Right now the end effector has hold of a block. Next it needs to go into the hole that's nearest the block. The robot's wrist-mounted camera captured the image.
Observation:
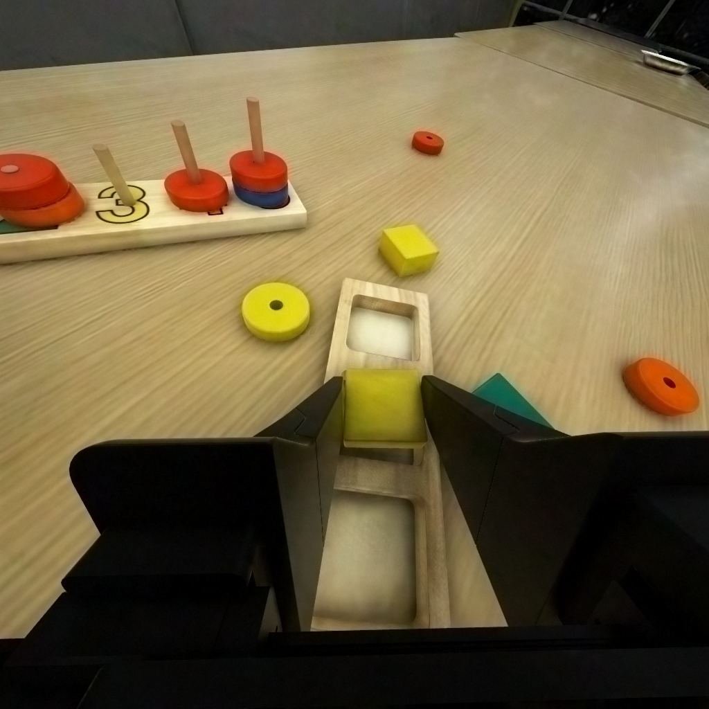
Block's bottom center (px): (381, 411)
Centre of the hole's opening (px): (379, 413)
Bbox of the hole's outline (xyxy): [328, 367, 424, 467]
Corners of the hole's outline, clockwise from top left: (341, 367), (421, 381), (424, 467), (328, 453)
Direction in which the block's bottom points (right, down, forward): [-0.01, 0.55, 0.83]
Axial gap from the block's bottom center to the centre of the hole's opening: 3.1 mm
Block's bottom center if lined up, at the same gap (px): (381, 411)
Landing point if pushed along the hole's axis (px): (379, 413)
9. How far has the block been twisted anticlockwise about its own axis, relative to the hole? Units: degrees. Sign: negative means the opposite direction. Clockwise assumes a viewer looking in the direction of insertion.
+5.3
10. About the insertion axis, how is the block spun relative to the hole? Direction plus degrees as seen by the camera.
CCW 5.3°
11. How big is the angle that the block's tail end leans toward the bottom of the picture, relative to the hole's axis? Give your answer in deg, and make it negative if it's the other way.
-2.0
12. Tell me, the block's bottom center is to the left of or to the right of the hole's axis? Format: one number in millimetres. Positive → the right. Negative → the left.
0.0
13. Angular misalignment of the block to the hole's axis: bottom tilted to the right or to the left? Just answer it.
Right
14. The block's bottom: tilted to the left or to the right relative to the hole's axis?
Right
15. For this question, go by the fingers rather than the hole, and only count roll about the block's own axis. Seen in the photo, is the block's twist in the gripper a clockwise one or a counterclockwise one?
It's a clockwise twist.
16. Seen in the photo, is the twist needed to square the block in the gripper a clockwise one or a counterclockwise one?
It's a counterclockwise twist.
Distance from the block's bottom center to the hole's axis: 0.0 mm
